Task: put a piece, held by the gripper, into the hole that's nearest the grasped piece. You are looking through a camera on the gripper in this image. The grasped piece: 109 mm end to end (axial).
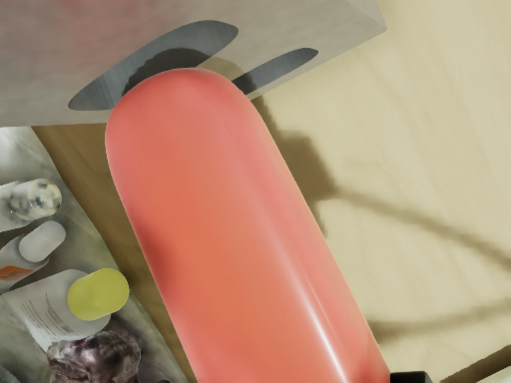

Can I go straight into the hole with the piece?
No. Swing the piece's tail end 5 degrees left and 5 degrees towards the camera, pivoting on its leading end. Shift the piece 3.8 mm away from the camera. Then slide it straight in.
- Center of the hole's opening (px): [150, 71]
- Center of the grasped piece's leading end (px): [151, 80]
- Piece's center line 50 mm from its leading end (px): [255, 304]
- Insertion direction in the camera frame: [-0.35, -0.94, 0.01]
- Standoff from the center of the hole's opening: 3.0 mm
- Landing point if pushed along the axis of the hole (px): [146, 66]
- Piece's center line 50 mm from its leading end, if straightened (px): [239, 318]
